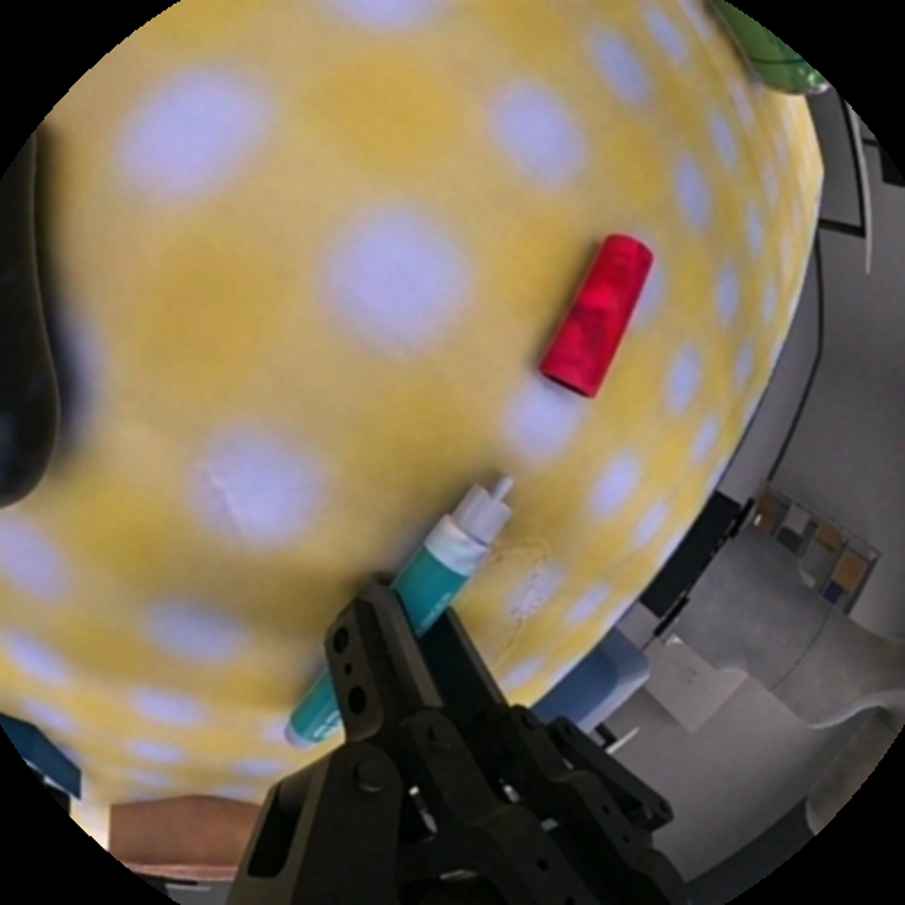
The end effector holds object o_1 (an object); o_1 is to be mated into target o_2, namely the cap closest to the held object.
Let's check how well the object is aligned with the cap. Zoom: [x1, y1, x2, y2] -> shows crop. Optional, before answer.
[360, 340, 650, 630]
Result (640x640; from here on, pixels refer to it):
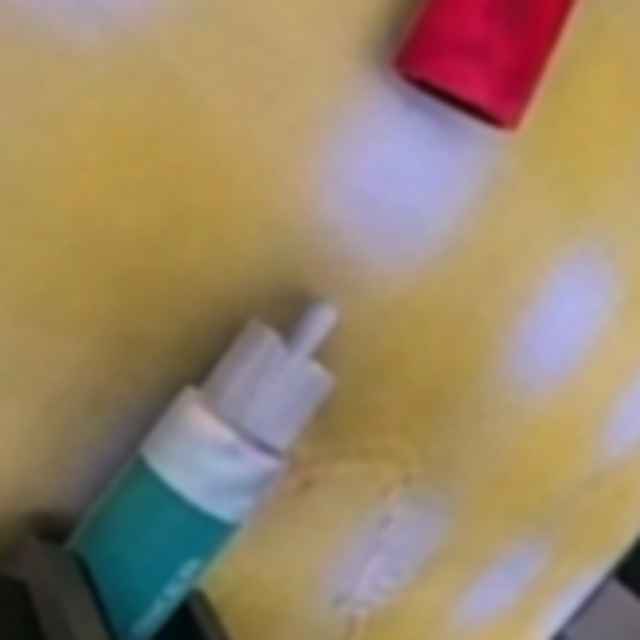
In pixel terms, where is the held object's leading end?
(332, 299)
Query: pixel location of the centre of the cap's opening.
(452, 99)
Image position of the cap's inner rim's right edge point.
(505, 127)
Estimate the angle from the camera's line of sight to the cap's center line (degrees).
84°
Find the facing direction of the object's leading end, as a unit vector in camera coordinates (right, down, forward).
[0.59, -0.81, -0.01]
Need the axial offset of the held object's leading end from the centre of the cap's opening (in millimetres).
27.0 mm
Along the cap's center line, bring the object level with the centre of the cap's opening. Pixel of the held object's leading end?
(438, 92)
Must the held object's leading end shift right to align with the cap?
yes
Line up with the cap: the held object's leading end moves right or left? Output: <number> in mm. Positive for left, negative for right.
-1.8
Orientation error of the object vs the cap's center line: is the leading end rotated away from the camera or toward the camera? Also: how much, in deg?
away, 13°
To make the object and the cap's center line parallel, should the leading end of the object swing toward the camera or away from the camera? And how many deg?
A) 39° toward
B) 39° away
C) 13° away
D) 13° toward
D
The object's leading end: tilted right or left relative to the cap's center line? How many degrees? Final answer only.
right, 7°
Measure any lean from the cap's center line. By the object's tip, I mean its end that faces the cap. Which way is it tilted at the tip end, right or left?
right
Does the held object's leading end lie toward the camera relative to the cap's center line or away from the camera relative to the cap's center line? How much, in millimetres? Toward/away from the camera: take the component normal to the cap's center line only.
Unclear from this view: somewhere between 9.0 mm toward and 11.0 mm away. I'd look again from closer, or from another side.
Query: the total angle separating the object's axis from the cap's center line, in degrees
15°
